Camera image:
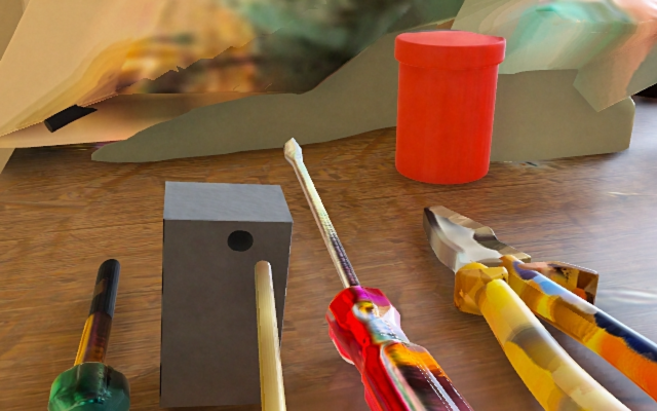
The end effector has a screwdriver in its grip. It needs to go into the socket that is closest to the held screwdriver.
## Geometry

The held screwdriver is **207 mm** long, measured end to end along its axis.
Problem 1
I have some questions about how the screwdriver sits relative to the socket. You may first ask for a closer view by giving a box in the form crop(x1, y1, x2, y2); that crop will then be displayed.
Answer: crop(170, 190, 310, 330)
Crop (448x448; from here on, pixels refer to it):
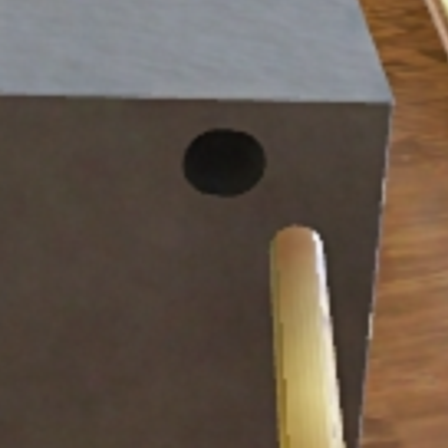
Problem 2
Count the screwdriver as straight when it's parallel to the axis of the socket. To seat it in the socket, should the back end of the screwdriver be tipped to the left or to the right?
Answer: right
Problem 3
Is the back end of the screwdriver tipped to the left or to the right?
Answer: left
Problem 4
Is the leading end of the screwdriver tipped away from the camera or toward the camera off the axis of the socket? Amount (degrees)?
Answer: away, 5°
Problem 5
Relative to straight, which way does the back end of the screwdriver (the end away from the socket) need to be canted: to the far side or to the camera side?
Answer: Far side
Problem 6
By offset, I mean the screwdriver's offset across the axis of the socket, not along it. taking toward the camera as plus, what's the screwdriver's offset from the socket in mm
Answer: +1.9 mm
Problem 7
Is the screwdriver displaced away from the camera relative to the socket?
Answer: No
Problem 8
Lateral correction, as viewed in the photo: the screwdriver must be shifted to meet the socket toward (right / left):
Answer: Left
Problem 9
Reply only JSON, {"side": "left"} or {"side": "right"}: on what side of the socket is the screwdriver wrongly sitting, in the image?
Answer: {"side": "right"}
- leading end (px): (296, 247)
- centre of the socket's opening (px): (224, 163)
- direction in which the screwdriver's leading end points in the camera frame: [-0.07, -0.33, 0.94]
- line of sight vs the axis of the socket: 26°
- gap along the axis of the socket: 22.8 mm
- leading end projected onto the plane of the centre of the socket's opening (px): (270, 134)
